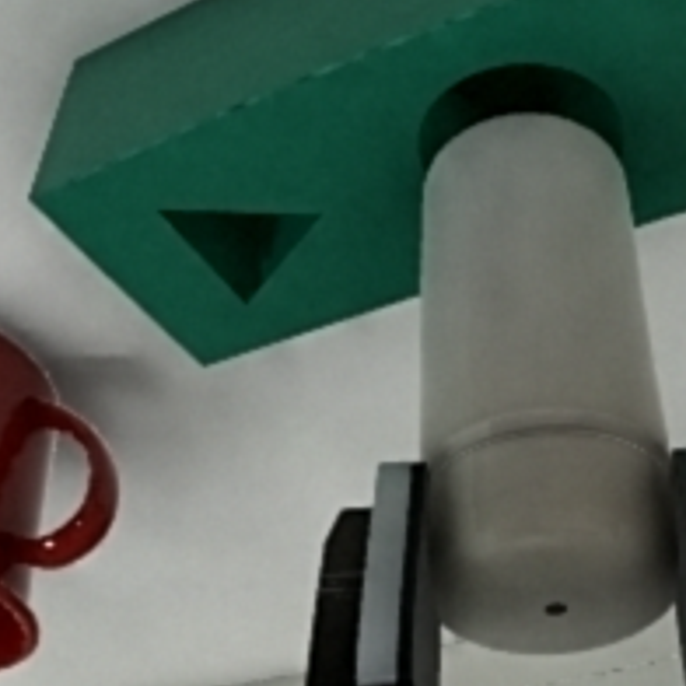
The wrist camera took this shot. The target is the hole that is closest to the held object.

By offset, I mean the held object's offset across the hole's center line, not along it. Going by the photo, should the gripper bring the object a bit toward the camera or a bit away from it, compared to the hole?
A bit toward the camera, 2 mm.
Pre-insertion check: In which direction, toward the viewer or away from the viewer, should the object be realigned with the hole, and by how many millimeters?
Toward the viewer, 2 mm
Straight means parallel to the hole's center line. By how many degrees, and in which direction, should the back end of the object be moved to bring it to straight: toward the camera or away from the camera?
4°, away from the camera
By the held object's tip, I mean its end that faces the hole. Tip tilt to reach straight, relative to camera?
4° toward the camera.
